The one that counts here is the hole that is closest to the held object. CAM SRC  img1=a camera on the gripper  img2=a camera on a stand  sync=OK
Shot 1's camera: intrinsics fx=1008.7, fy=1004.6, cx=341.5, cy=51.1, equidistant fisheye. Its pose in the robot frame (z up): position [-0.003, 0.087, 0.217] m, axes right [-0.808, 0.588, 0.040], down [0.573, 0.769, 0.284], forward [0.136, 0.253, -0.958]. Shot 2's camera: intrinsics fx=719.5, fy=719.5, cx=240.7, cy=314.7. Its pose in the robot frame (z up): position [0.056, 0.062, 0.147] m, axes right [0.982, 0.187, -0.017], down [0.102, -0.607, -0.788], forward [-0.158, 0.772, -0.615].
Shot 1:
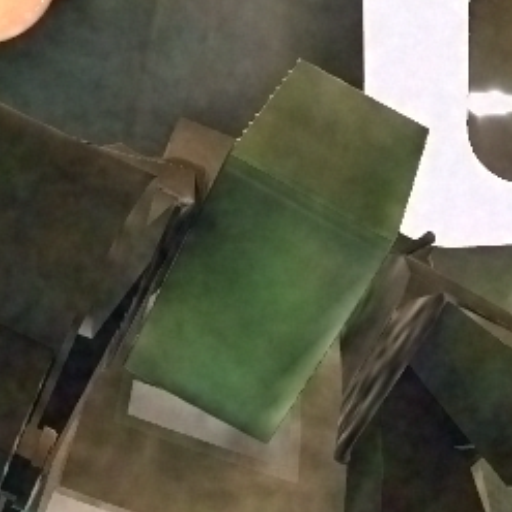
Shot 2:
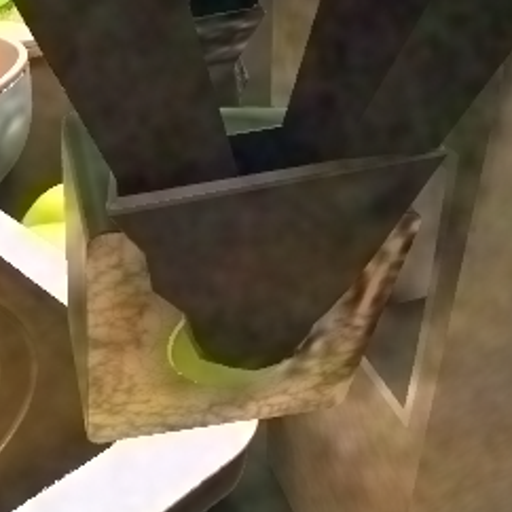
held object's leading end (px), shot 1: (231, 337)
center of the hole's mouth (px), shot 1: (218, 363)
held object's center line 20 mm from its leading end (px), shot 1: (287, 236)
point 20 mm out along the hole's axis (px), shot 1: (268, 256)
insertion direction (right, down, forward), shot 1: [-0.40, 0.88, 0.24]
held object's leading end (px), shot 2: (347, 266)
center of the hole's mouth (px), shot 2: (381, 259)
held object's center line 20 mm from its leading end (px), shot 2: (209, 278)
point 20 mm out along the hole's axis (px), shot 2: (248, 288)
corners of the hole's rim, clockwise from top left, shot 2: (355, 97), (449, 172), (405, 411), (336, 317)
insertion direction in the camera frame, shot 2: [0.94, -0.22, 0.25]
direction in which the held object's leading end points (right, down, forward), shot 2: [0.95, -0.10, 0.29]
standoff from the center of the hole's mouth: 5.2 mm
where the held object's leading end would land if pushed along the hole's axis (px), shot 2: (381, 258)
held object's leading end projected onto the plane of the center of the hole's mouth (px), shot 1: (218, 363)

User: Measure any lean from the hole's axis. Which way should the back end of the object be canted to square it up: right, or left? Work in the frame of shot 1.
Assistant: It should be canted left.

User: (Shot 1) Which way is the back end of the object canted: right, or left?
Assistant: It's canted right.

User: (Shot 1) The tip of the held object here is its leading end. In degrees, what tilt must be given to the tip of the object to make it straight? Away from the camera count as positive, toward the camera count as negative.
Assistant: -6°

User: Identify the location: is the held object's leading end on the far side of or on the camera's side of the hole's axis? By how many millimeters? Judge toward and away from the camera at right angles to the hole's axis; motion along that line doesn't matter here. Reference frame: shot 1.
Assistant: 0.1 mm to the camera's side

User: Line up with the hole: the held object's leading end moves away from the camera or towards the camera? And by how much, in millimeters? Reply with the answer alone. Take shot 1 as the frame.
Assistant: 0.1 mm away

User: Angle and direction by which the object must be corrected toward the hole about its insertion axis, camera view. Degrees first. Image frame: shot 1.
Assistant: 11° counterclockwise

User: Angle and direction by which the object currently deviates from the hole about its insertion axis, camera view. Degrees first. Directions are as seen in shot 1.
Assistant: 11° clockwise

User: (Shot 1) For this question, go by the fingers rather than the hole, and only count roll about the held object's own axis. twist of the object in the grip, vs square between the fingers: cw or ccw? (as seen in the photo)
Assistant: cw

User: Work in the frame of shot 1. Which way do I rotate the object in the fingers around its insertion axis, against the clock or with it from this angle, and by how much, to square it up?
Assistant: Against the clock, 9°

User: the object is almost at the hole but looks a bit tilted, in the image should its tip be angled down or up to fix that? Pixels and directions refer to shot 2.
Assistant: its tip should be angled up.

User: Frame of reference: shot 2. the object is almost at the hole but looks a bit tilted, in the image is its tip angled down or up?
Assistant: its tip is angled down.
